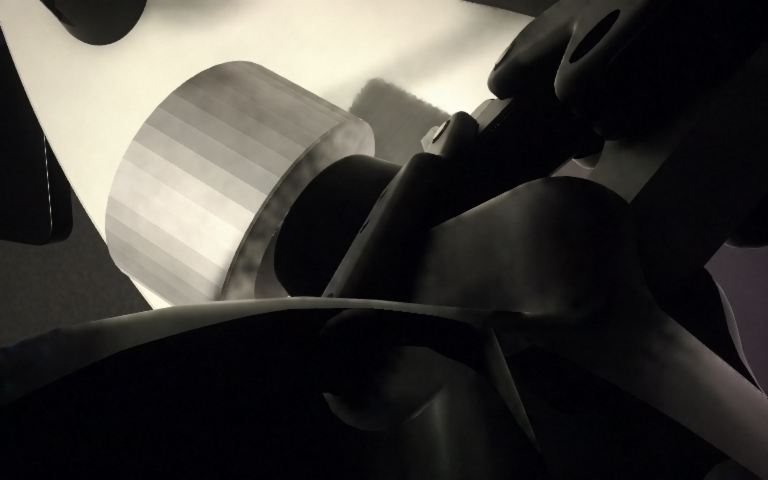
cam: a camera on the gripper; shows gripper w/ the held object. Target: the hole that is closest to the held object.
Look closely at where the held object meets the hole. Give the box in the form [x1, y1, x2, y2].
[20, 0, 460, 440]
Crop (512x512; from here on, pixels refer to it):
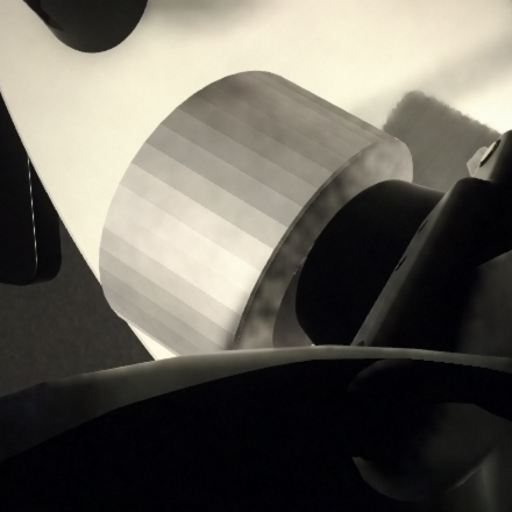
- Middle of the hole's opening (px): (335, 275)
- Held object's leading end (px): (359, 259)
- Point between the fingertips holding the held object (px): (428, 269)
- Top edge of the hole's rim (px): (385, 194)
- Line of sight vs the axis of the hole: 71 degrees
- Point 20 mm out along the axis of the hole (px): (391, 309)
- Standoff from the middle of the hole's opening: 10 mm
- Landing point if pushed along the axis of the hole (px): (329, 240)
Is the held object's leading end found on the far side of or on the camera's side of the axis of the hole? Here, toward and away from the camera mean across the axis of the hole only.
Camera's side
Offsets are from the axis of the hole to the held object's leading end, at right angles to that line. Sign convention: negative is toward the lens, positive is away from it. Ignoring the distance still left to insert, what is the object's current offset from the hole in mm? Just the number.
-19
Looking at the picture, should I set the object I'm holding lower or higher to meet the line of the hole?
lower
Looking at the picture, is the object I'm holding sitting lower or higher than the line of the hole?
higher
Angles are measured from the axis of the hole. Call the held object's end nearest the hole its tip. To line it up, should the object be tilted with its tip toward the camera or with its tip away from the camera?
Tilt it 11° with its tip toward the camera.
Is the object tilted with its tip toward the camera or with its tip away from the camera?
It's tilted 11° with its tip away from the camera.
